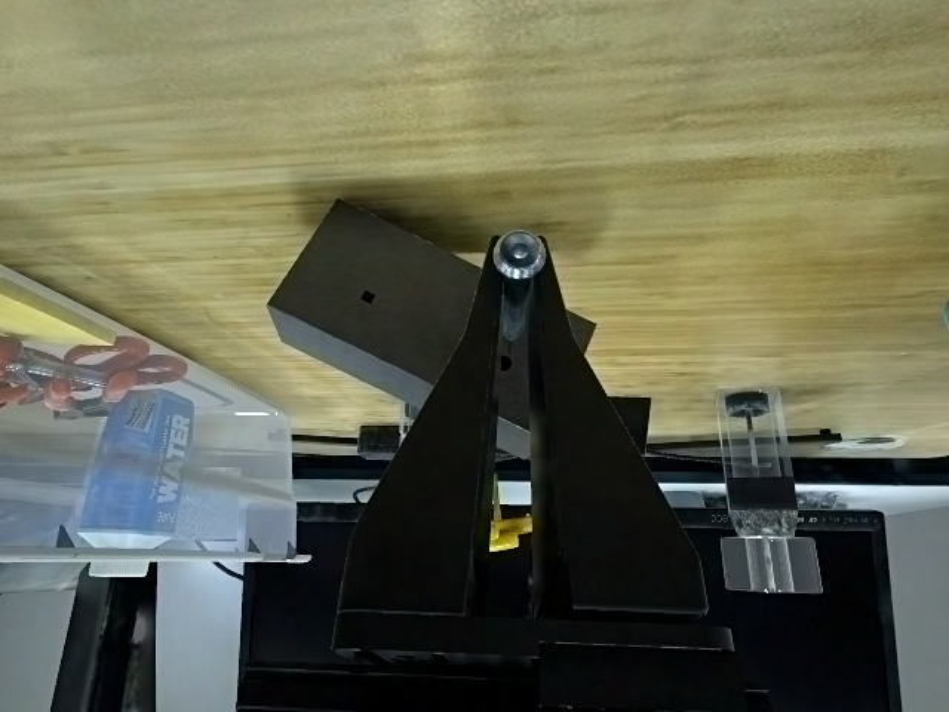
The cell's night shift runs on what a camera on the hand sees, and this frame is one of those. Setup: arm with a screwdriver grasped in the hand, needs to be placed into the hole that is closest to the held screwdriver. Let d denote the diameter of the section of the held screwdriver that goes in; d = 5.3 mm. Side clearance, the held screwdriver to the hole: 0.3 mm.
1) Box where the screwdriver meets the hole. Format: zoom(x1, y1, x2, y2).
zoom(430, 300, 580, 450)
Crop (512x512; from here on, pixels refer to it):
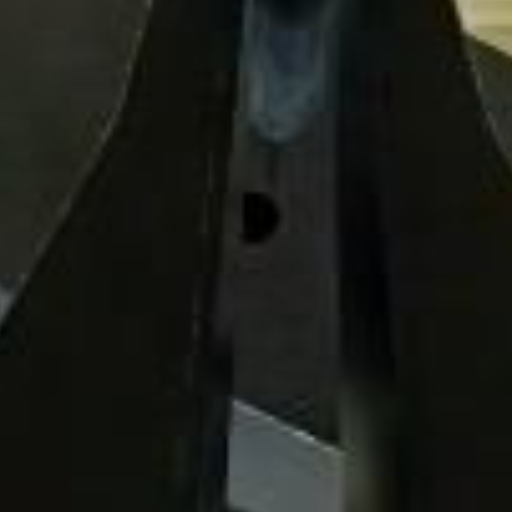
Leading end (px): (271, 185)
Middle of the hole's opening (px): (252, 217)
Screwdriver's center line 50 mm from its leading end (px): (287, 36)
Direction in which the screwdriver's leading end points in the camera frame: [0.03, 0.23, 0.97]
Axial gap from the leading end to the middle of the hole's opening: 11 mm
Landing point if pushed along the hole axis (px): (249, 218)
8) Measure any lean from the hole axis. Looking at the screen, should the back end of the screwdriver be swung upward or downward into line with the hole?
upward
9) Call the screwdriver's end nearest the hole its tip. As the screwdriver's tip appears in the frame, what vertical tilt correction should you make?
Tip tilted down
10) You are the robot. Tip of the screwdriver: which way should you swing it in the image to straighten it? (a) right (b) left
b
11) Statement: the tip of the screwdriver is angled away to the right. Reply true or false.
true
